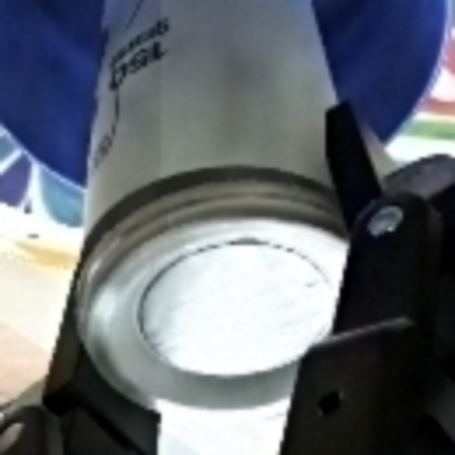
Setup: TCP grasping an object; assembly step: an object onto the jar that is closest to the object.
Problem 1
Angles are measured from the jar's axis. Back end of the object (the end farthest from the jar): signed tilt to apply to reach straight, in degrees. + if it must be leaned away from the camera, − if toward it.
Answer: 5°
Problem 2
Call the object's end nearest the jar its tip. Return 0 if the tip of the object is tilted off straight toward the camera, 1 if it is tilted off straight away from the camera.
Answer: 1
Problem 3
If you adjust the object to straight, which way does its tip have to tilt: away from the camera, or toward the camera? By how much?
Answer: Toward the camera, 5 degrees
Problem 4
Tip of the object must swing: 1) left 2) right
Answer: 2
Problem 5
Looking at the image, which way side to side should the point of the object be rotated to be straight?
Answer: Right
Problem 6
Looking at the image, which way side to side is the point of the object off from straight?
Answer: Left
